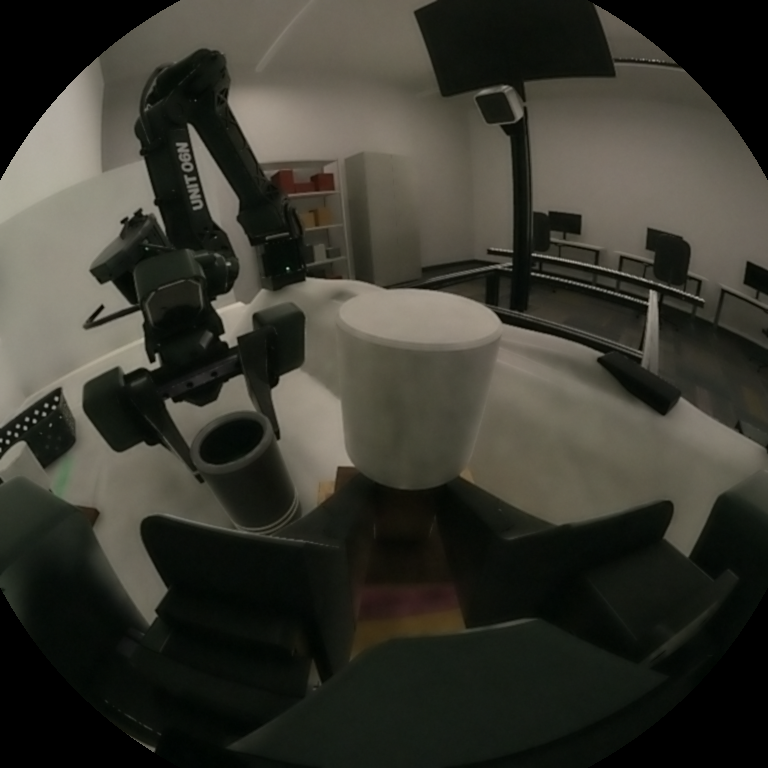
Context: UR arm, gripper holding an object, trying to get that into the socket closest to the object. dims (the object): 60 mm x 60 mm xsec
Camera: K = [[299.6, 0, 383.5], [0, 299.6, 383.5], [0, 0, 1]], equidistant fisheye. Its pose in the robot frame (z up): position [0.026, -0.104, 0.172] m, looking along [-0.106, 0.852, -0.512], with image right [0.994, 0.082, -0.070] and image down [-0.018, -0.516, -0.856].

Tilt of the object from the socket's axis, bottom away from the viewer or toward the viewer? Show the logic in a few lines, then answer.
Bottom at [400, 527]
50 mm back along its center line: [408, 449]
If it were straight, that would be at [394, 445]
The difference has a component of 3.9 px toward the viewer
At about 2.11 px/mm, that's 3.9 / 2.11 = 1.8 mm
Its rear end leans asin(1.8 / 50) = 2° that way, so its bottom points away from the viewer
=> Away
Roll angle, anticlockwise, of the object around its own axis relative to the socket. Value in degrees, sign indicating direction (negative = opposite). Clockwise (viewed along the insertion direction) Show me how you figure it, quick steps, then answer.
Across its bottom, its midline runs from [332, 525] to [466, 524]
Matched to the socket, that would run from [331, 530] to [464, 519]
So it's rolled about 5° clockwise
=> -5
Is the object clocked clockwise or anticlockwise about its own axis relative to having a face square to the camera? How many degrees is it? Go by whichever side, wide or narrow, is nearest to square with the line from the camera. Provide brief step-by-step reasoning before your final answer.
Across its bottom, its midline runs from [332, 525] to [466, 524]
Square to the camera, that would run from [333, 518] to [466, 531]
So it's rolled about 8° anticlockwise
=> Anticlockwise, 8°
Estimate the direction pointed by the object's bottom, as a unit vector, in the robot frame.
[-0.09, 0.03, -1.00]
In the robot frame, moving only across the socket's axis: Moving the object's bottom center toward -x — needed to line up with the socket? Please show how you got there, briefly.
Move to the right ≈ -0.9 mm, along [0.99, 0.10, 0.00]
Move away from the viewer ≈ 0.7 mm, along [-0.10, 0.99, 0.00]
x: -0.9 × 0.99 + 0.7 × -0.1 = -1.0 mm
=> Yes
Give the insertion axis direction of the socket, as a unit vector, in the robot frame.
[0.00, 0.00, -1.00]
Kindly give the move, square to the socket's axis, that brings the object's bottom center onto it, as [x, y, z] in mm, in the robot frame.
[-1.0, 0.6, 0.0]
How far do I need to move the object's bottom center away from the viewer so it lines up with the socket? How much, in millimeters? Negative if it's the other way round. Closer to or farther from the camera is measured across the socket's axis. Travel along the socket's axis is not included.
0.7
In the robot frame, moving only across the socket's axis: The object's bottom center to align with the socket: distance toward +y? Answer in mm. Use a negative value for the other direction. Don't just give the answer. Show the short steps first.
Move to the right ≈ -0.9 mm, along [0.99, 0.10, 0.00]
Move away from the viewer ≈ 0.7 mm, along [-0.10, 0.99, 0.00]
y: -0.9 × 0.1 + 0.7 × 0.99 = 0.6 mm
=> 0.6
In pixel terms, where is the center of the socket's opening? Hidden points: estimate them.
[399, 544]
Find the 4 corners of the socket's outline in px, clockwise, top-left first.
[337, 502], [447, 489], [477, 589], [336, 608]
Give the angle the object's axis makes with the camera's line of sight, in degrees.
30°
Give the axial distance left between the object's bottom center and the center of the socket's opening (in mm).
18.3 mm
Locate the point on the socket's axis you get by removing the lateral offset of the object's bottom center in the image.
[397, 525]
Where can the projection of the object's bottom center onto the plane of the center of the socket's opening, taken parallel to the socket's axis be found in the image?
[401, 545]
